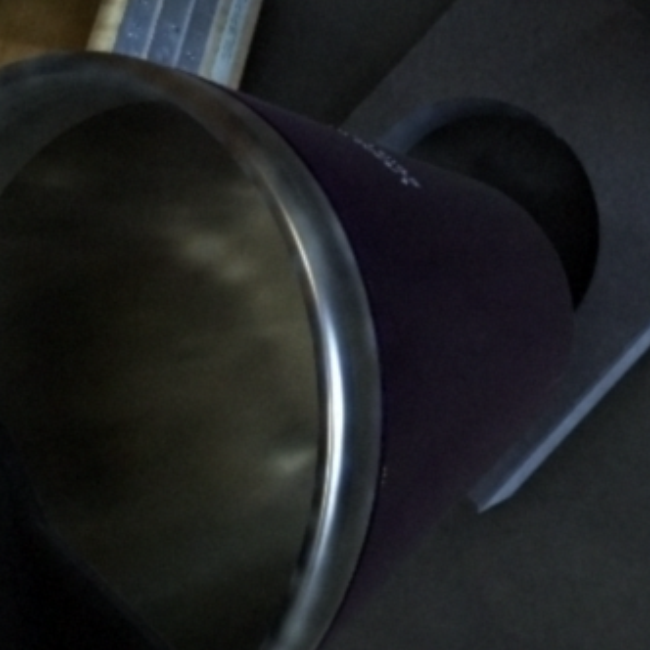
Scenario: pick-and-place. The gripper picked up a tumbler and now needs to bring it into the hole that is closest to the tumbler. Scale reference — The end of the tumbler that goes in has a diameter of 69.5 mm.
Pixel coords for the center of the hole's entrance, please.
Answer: (467, 223)

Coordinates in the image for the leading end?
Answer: (442, 308)

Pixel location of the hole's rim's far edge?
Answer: (352, 190)

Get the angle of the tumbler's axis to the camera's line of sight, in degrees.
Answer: 19

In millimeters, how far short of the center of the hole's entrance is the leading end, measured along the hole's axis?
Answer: 16 mm

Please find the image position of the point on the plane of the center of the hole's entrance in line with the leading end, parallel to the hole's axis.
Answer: (458, 310)

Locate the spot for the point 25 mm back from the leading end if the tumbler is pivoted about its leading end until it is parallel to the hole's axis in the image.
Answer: (413, 303)

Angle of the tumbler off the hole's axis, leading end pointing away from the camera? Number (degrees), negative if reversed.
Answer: -1

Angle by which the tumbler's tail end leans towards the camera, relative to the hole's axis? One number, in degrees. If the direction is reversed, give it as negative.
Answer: -1
